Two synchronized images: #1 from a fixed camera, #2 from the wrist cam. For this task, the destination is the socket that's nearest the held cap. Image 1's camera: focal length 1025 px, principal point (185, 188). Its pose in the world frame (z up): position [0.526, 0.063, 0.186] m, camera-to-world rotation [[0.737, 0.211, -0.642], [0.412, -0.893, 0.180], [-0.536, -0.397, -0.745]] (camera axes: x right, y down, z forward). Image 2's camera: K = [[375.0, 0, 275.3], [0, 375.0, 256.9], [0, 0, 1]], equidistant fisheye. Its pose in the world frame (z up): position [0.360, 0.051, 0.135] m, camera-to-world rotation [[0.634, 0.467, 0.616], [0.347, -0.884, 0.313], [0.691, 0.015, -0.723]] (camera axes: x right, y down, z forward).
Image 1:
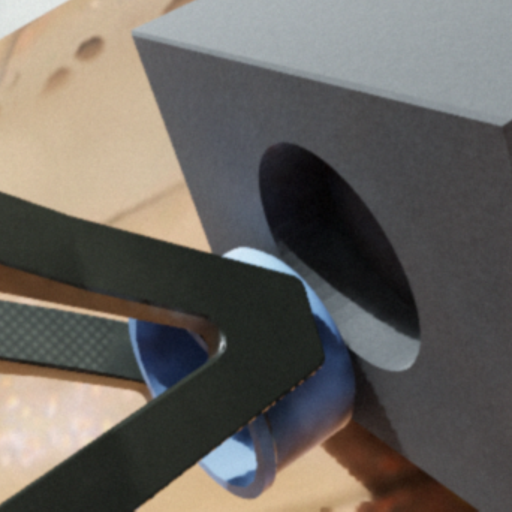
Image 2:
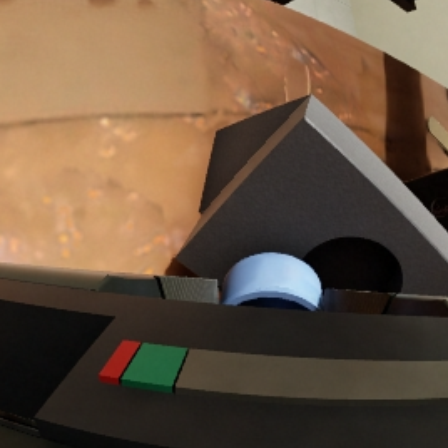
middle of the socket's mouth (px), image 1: (333, 257)
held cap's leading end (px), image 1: (292, 333)
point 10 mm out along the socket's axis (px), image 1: (274, 292)
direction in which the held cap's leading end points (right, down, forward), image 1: [0.80, -0.42, 0.42]
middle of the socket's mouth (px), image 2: (349, 283)
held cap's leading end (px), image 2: (271, 289)
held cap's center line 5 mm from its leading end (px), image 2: (271, 300)
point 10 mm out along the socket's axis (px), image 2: (349, 304)
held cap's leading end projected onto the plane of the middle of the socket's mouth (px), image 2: (272, 285)
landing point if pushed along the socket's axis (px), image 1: (304, 325)
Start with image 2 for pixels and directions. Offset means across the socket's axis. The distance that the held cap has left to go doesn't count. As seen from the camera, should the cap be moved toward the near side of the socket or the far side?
near
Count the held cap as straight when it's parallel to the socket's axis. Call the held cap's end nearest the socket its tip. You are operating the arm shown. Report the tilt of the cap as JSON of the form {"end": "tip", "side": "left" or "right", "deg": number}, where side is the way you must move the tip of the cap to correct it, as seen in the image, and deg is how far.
{"end": "tip", "side": "right", "deg": 7}
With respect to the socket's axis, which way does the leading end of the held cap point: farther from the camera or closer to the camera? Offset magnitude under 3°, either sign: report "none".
none
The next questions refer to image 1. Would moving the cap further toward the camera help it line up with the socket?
Yes
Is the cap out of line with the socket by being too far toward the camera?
No
